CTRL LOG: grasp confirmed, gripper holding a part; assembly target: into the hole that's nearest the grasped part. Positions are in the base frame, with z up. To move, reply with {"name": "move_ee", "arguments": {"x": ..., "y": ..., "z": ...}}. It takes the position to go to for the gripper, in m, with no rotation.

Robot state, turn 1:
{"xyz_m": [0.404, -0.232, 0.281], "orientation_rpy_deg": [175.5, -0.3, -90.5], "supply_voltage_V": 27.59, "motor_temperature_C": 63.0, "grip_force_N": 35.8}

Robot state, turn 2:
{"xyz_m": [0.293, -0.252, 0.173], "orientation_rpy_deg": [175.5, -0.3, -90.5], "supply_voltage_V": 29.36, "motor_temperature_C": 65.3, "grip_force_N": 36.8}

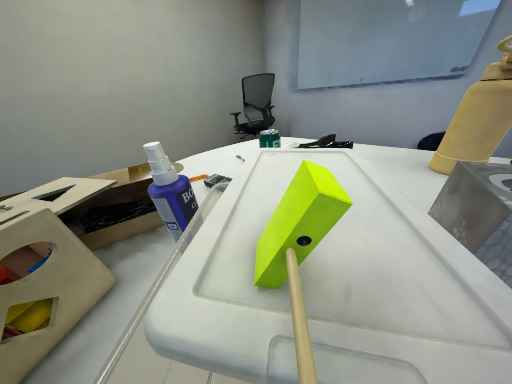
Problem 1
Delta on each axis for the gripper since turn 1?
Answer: [-0.111, -0.020, -0.108]
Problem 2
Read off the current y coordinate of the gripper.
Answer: -0.252
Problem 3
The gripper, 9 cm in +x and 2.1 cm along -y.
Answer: {"name": "move_ee", "arguments": {"x": 0.383, "y": -0.273, "z": 0.173}}
